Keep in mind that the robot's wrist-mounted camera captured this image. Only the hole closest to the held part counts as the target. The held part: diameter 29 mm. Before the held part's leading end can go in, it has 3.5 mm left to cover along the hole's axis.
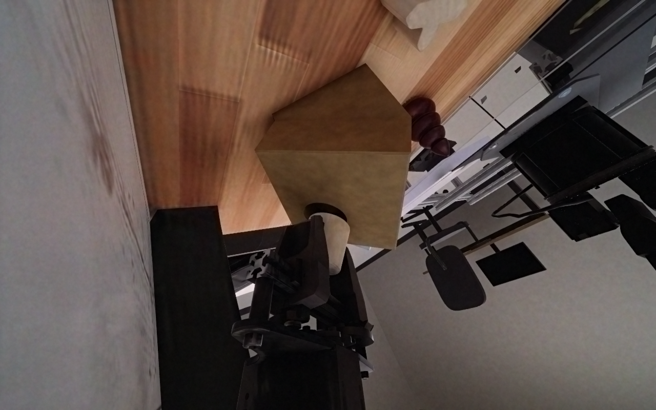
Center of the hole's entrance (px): (324, 217)
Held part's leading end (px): (329, 224)
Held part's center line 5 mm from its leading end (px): (327, 230)
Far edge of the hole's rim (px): (321, 228)
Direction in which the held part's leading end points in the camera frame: [0.26, -0.78, 0.57]
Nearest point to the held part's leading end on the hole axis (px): (323, 221)
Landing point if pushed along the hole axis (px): (330, 220)
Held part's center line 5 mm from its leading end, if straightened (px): (327, 230)
